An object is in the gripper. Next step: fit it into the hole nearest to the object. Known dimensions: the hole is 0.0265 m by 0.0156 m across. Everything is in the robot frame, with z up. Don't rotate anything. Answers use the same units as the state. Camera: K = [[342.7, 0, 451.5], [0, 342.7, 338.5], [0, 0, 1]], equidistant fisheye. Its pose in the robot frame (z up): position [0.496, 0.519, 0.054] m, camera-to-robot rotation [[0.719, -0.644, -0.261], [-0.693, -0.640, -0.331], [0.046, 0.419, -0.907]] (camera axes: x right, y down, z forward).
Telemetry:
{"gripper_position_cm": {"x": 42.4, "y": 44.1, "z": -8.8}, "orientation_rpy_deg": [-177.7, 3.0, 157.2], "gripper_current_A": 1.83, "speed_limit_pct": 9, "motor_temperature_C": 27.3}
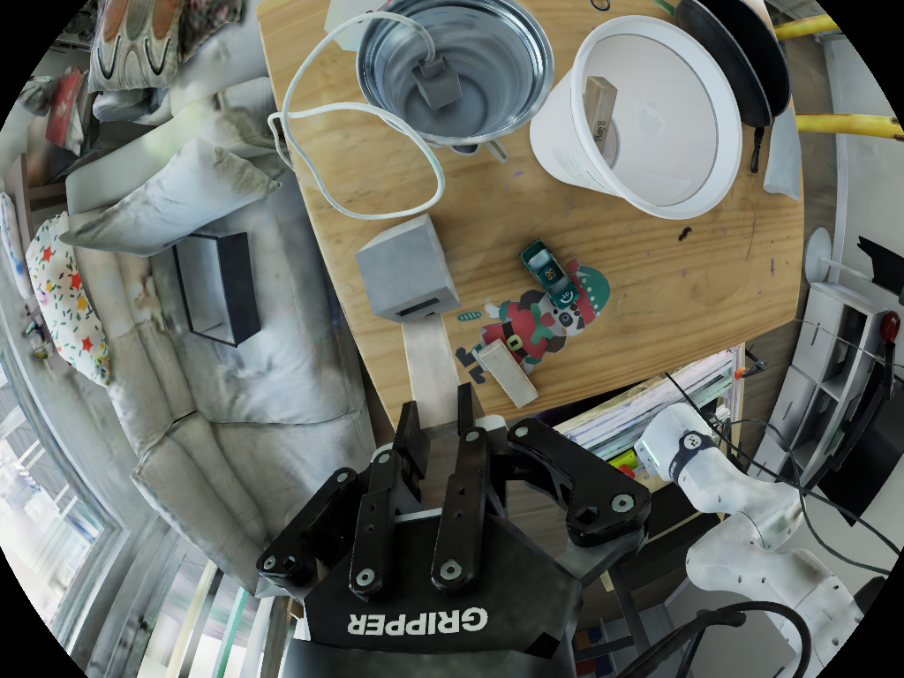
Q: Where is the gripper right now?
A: {"x": 42.4, "y": 44.1, "z": -8.8}
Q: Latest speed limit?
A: 9%
